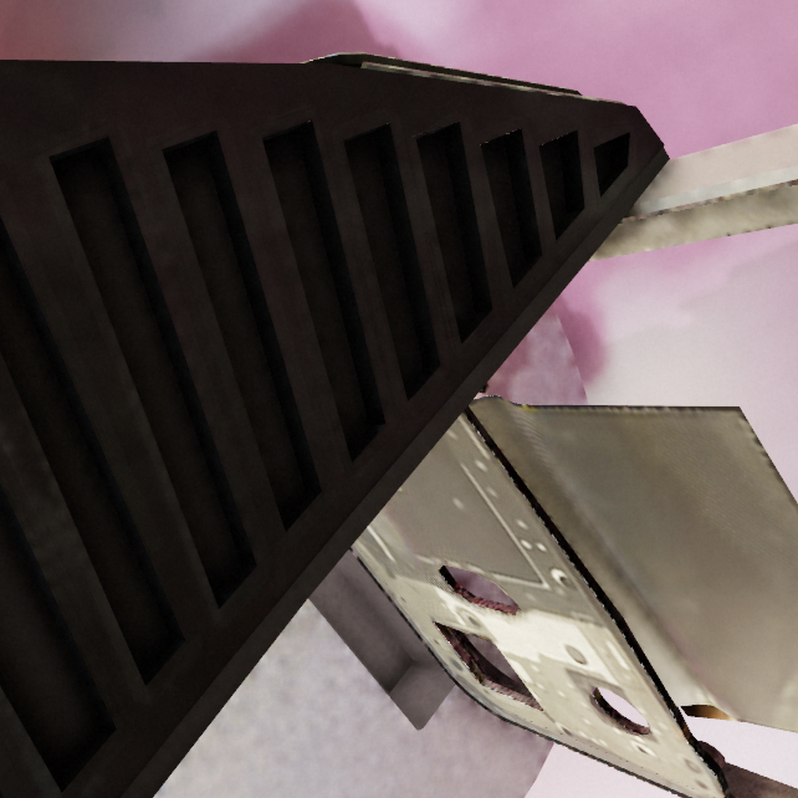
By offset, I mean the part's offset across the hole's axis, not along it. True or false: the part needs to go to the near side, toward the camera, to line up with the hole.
True
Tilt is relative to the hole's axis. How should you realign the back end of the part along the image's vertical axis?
Tilt it up
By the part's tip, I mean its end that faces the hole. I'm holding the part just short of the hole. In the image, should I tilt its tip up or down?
Down
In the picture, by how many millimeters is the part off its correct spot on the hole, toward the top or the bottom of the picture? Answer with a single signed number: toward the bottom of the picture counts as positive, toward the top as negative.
+2.2 mm
